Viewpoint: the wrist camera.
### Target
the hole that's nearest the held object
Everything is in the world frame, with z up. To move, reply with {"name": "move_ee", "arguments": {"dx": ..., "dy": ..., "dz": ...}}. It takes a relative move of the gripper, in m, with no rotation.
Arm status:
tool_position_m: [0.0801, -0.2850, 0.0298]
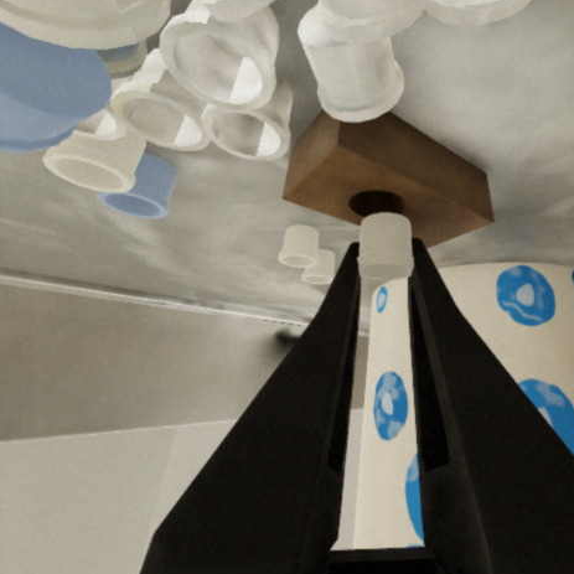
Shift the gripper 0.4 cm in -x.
{"name": "move_ee", "arguments": {"dx": -0.0040, "dy": 0.0000, "dz": 0.0000}}

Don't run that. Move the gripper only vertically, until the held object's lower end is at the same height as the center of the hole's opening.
{"name": "move_ee", "arguments": {"dx": 0.0000, "dy": 0.0000, "dz": -0.0018}}
